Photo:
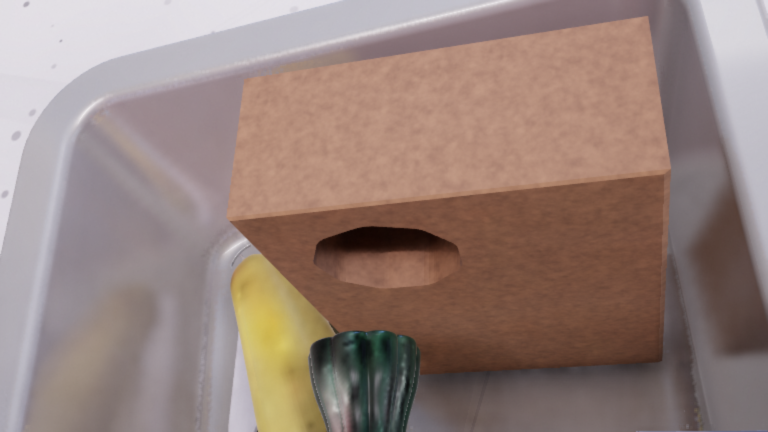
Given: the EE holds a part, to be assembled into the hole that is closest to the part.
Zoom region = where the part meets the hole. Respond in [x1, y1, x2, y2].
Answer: [180, 72, 540, 432]
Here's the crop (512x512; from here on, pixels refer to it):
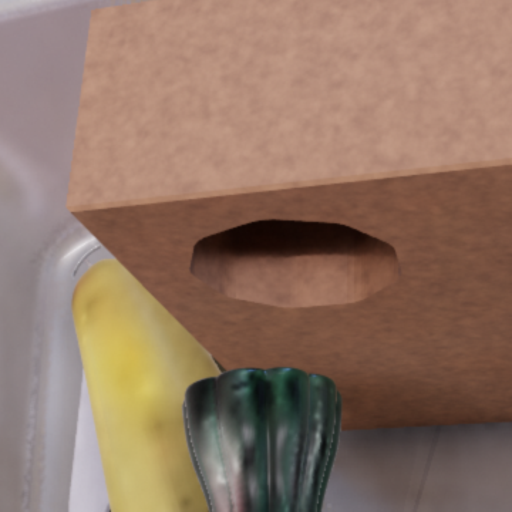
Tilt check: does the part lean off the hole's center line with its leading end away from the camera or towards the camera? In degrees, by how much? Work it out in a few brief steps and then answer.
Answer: Leading end at (263, 387)
10 mm back along its center line: (261, 455)
If it were straight, that would be at (260, 456)
The difference has a component of 0.1 px towards the camera
At about 1.88 px/mm, that's 0.1 / 1.88 = 0.1 mm
Its back end leans asin(0.1 / 10) = 1° that way, so its leading end points away from the camera
=> away, 1 deg
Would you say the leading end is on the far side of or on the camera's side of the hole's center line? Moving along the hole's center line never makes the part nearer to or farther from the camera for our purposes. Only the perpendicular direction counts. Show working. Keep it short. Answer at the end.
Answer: Leading end at (263, 387), hole at (294, 267)
Gap along the axis ≈ 11.9 mm
Pushed straight in, it lands at (266, 311)
Its miss has a component of 45.1 px away from the camera
Scale that way ≈ 2.73 px/mm
Offset = 45.1 / 2.73 = 16.5 mm
=> far side
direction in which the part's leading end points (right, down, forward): [0.02, -0.89, 0.46]
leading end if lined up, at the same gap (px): (292, 349)
